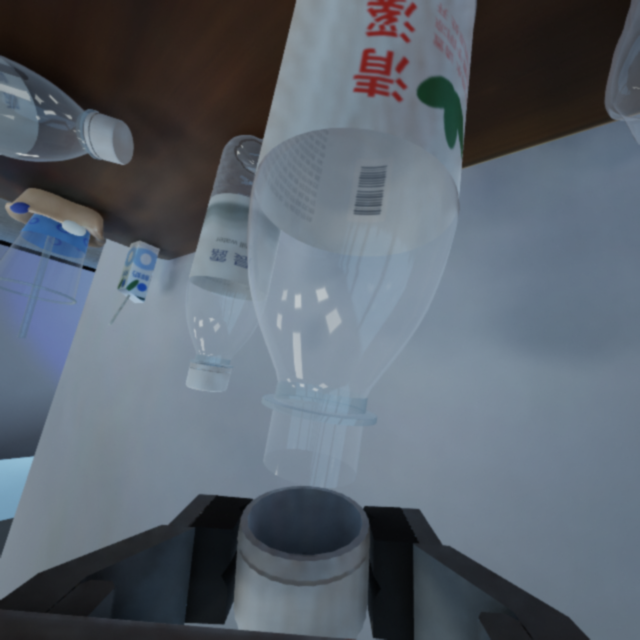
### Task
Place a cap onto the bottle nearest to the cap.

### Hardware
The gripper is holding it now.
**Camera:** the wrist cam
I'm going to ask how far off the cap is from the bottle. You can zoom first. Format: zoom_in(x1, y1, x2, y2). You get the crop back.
zoom_in(180, 350, 450, 620)
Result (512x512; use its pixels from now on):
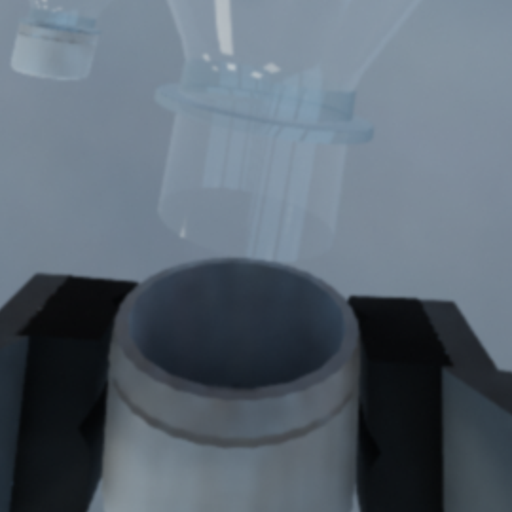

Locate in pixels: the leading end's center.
(237, 312)

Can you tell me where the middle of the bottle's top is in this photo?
(262, 117)

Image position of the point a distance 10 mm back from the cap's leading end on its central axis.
(233, 400)

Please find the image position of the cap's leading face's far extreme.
(245, 257)

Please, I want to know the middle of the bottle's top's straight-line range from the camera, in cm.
8.1 cm

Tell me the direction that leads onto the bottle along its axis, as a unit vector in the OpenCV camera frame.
[0.17, -0.97, 0.17]

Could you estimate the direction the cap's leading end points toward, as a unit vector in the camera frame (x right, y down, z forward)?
[0.05, -0.99, 0.16]

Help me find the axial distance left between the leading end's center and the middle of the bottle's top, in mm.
23.0

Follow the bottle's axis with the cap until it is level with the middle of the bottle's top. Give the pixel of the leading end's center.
(267, 128)

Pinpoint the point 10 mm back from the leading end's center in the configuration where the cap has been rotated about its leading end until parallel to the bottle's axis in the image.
(224, 399)

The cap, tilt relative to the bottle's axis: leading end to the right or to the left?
Left

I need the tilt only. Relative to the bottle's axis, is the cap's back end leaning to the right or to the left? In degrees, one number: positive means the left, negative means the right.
-7

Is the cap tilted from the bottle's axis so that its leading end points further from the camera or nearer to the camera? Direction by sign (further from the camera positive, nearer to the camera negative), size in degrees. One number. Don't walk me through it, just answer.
-1

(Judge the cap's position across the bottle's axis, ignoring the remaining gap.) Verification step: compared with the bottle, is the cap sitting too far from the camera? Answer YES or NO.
NO

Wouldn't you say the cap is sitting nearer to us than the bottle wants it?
Yes
